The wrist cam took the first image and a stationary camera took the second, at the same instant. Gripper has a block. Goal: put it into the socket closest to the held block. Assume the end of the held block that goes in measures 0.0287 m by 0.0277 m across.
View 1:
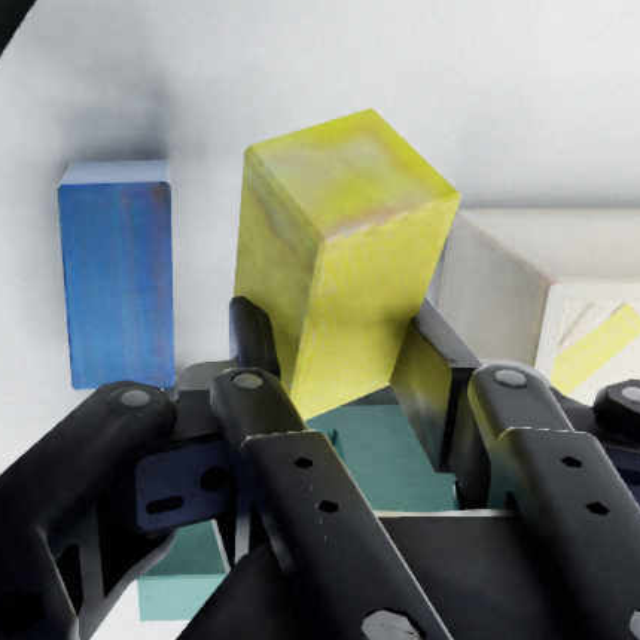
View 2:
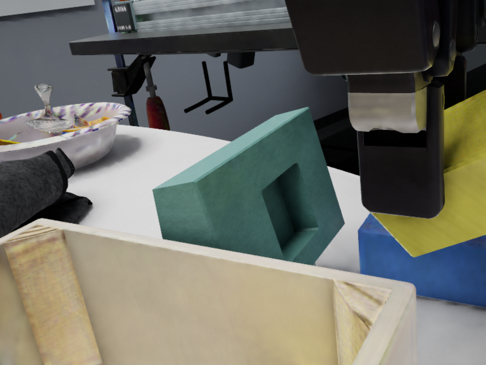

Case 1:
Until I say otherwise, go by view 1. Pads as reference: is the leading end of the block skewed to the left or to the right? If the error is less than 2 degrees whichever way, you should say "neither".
neither
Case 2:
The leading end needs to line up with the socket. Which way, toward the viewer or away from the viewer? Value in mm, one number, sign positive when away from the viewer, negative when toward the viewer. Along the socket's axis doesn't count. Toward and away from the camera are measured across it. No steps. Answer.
0
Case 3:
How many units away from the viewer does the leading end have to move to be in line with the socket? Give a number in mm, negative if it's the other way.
0
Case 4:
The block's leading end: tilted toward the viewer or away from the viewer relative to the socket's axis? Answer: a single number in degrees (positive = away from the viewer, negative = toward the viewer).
15
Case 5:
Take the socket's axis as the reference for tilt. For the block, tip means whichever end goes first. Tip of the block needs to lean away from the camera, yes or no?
No
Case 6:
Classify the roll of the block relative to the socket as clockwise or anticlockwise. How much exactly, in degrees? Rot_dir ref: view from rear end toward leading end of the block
23 degrees anticlockwise
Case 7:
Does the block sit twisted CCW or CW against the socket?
It sits twisted 23° CCW.
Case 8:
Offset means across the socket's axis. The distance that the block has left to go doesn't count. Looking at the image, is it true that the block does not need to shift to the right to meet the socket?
Yes
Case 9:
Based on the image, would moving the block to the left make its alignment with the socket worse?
No
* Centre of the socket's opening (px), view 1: (290, 470)
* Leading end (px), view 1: (309, 360)
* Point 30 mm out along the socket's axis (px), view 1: (298, 385)
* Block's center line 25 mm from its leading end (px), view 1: (323, 292)
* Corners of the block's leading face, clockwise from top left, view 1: (228, 337), (330, 299), (394, 384), (285, 430)
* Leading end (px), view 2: (389, 201)
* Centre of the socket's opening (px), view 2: (292, 211)
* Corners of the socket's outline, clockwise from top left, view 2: (260, 191), (297, 161), (319, 229), (287, 267)
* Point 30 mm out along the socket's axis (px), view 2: (368, 201)
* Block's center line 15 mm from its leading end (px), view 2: (431, 184)
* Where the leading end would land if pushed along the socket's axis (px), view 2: (290, 213)
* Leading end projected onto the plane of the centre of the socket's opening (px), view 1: (297, 470)
